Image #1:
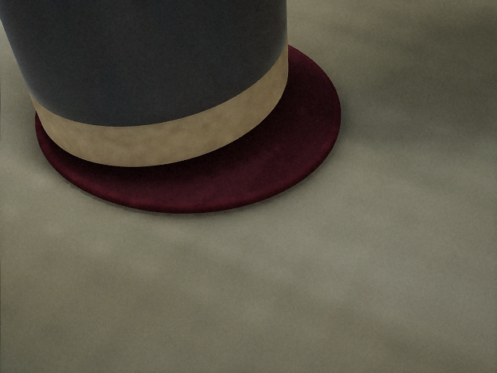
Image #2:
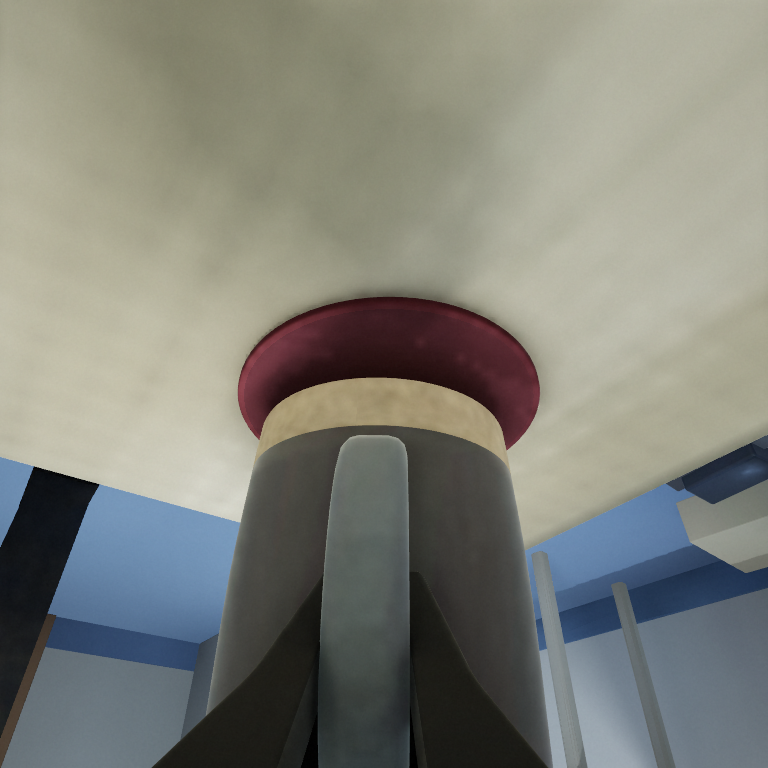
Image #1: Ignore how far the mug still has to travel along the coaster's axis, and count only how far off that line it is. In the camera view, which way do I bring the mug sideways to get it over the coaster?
To the right

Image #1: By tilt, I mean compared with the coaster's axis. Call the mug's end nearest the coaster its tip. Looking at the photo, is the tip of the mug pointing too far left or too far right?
It's pointing too far right.

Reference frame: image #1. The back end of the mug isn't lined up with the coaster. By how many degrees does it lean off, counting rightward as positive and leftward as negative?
-7°

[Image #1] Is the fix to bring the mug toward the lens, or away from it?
Toward the lens, 2 mm.

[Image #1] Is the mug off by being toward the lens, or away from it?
Away from the lens, 2 mm.

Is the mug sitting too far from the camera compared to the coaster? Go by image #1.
Yes
